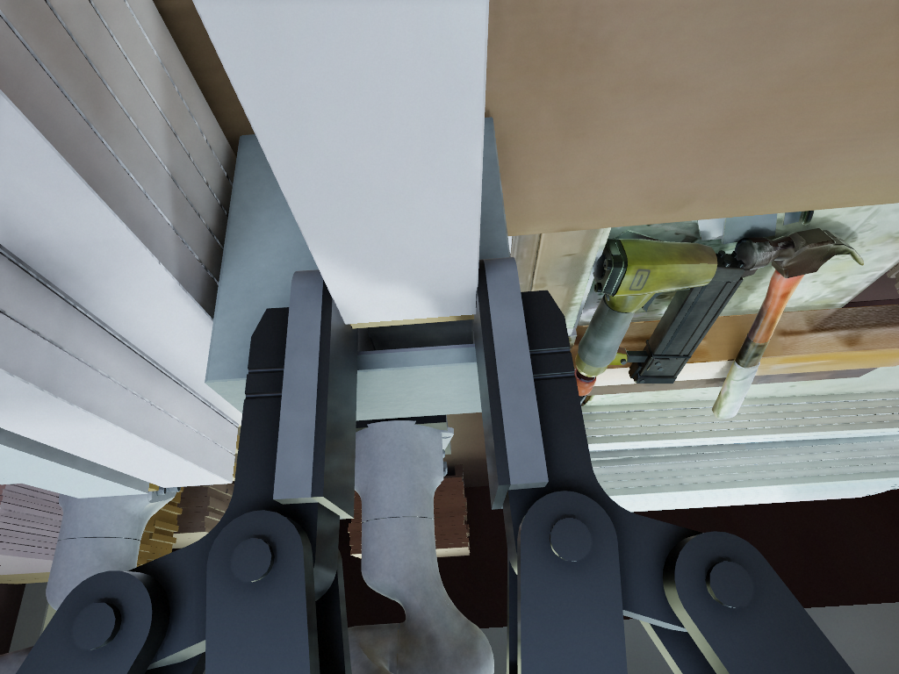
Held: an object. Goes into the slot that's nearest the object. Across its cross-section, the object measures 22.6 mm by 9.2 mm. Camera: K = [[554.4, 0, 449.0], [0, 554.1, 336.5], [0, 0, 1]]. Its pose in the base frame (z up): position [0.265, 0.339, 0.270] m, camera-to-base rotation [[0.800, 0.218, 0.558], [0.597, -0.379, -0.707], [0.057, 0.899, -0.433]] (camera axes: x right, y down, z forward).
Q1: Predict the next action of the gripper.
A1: Move the object 1.7 mm away from the camera. Then slide it straight in.
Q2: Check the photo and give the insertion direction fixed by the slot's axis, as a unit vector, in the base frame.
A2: [0.63, -0.78, 0.00]
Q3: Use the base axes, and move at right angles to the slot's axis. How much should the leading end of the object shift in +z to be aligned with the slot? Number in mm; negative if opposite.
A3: -1.7
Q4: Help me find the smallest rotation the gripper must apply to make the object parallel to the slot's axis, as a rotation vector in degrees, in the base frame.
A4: [-1, -1, 1]
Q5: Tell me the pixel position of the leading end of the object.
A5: [412, 312]
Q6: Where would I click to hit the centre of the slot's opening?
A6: [416, 325]
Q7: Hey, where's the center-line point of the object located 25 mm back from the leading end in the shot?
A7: [397, 235]
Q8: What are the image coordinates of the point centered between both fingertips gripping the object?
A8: [411, 325]
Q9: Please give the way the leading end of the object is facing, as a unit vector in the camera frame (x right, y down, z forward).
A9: [0.03, 0.40, 0.91]
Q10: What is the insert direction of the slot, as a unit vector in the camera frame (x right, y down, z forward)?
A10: [0.04, 0.43, 0.90]
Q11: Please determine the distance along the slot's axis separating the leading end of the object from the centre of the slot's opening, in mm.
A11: 8.3
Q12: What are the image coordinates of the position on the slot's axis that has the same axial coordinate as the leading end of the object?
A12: [412, 304]
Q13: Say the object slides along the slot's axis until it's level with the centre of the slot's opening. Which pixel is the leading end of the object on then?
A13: [416, 332]
